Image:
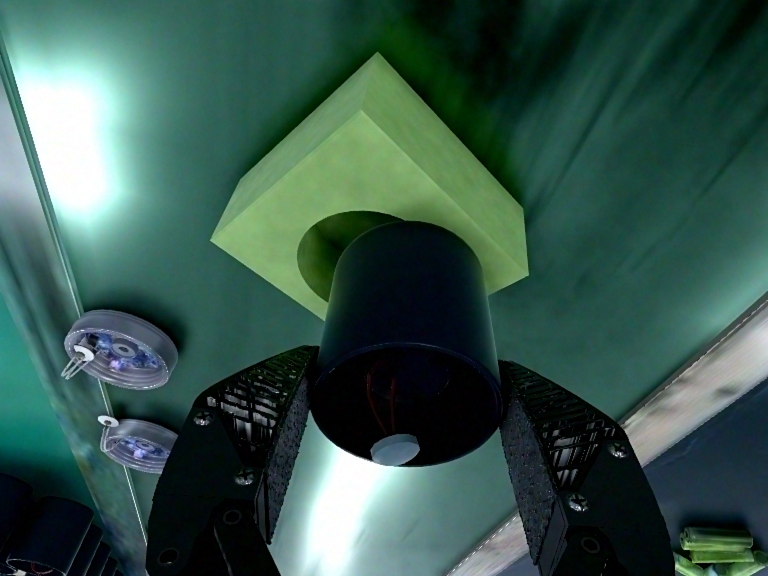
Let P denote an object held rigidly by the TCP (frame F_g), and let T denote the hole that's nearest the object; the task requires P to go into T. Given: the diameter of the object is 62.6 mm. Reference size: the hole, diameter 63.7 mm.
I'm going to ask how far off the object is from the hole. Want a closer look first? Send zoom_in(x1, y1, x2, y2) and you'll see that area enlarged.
zoom_in(220, 40, 650, 470)
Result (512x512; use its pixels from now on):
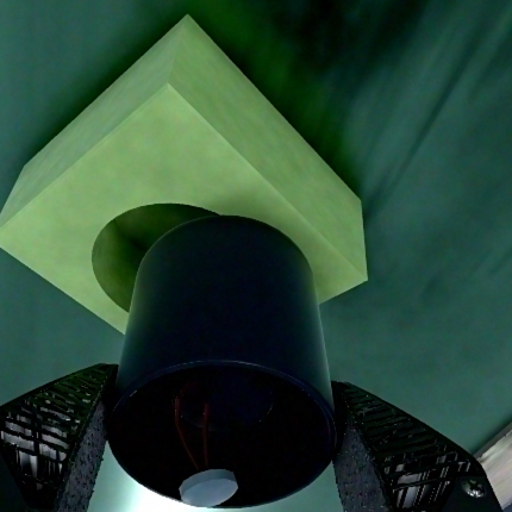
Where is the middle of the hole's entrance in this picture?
[178, 272]
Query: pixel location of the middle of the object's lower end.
[224, 288]
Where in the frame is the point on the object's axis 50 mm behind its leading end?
[222, 392]
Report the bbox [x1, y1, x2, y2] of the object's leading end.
[138, 213, 312, 351]
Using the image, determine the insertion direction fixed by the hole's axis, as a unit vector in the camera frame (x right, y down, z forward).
[0.12, -0.73, 0.68]
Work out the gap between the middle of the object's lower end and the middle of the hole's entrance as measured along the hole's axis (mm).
5.0 mm
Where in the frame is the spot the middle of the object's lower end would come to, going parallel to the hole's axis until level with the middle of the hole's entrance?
[225, 278]
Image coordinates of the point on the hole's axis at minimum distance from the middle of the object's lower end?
[176, 282]
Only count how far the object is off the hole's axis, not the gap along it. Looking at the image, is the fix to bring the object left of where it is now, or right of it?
The fix is to bring it left.
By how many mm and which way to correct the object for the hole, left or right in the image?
17.0 mm left
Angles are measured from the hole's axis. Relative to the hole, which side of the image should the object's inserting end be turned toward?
Right
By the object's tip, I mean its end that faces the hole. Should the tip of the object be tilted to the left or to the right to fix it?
The tip should be tilted to the right.
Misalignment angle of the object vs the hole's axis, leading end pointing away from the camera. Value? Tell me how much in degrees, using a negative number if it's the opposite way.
8.8
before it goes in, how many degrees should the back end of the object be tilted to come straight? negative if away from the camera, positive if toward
-8.8°
